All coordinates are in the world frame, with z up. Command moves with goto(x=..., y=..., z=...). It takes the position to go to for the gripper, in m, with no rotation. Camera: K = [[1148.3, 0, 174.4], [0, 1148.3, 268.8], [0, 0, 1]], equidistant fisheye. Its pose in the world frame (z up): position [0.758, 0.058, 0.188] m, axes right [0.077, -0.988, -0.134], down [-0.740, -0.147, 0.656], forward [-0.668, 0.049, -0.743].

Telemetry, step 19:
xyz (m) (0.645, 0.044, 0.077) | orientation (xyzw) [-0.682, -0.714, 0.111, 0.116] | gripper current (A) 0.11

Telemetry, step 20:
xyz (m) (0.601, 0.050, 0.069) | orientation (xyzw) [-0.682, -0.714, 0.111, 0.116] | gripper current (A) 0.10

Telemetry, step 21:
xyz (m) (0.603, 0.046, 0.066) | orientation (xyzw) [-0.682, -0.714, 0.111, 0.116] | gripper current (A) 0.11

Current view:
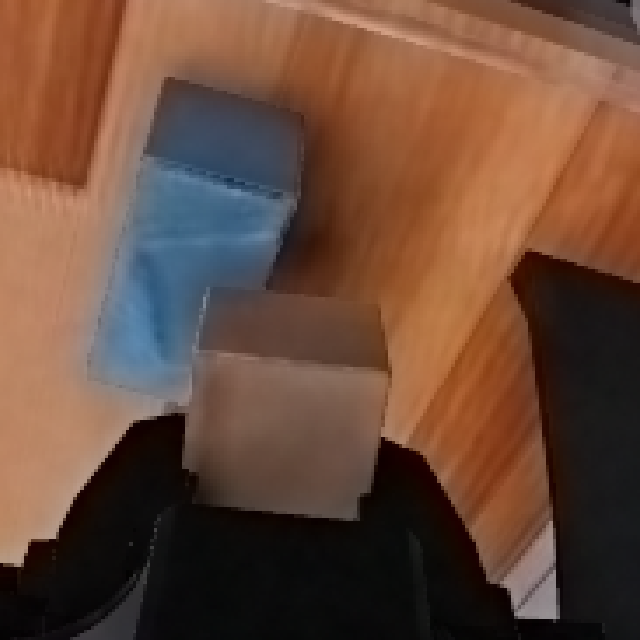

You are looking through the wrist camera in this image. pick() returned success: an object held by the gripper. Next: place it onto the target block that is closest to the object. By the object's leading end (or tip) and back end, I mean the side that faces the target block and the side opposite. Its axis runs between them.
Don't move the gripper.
goto(x=0.603, y=0.046, z=0.066)

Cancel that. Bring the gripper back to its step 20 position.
goto(x=0.601, y=0.050, z=0.069)
